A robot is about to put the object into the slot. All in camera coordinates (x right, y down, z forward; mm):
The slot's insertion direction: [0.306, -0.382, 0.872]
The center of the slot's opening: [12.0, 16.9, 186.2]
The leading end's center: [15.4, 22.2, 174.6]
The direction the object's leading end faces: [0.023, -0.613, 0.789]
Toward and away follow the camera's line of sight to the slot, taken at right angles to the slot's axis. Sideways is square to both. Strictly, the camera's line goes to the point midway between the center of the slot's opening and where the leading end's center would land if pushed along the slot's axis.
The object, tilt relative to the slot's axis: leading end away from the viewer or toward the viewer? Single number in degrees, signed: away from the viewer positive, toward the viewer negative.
-8
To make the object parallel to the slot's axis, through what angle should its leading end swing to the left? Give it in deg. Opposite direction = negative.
-20
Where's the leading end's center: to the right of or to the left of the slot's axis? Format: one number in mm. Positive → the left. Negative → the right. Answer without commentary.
-6.7
